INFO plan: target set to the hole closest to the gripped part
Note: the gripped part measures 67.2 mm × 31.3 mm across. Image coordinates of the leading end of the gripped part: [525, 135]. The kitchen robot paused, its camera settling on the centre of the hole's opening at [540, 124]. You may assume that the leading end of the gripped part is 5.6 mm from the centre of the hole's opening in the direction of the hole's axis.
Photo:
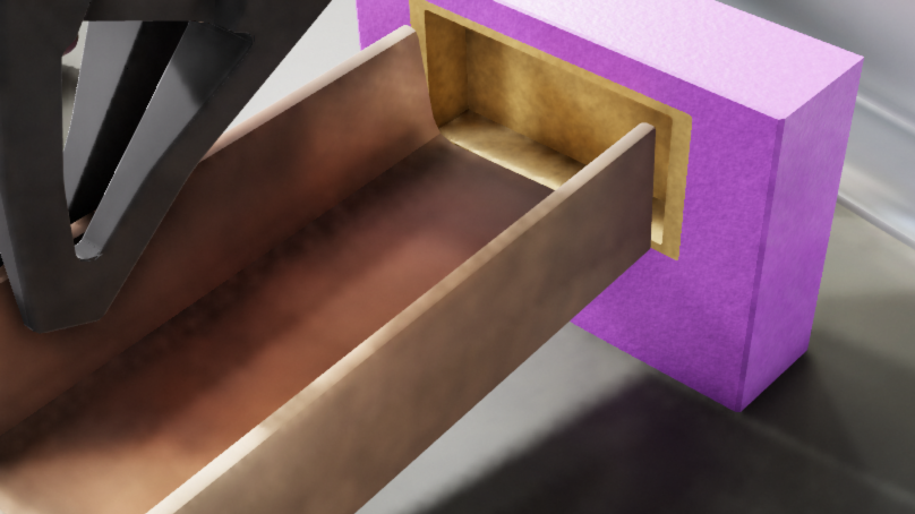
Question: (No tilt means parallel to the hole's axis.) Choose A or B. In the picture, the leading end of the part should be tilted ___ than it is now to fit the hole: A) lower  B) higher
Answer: A

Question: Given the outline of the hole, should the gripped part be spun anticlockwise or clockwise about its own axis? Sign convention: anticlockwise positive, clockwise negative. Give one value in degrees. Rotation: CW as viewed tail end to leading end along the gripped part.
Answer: -1

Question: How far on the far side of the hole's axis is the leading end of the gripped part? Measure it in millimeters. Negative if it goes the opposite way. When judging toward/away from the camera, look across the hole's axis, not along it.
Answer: 0

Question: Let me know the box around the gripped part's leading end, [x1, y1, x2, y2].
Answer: [403, 23, 655, 250]

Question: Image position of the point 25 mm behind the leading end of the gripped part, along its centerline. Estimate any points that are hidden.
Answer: [448, 191]

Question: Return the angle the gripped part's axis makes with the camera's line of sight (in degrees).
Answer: 51

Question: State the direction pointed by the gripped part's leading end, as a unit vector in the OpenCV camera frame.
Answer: [0.60, -0.54, 0.59]

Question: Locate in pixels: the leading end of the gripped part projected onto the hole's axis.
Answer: [524, 135]

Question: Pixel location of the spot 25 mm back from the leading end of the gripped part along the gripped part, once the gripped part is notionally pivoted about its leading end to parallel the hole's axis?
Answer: [445, 186]

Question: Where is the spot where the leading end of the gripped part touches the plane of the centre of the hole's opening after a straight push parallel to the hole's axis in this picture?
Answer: [541, 124]

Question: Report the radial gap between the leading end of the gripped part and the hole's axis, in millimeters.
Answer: 0
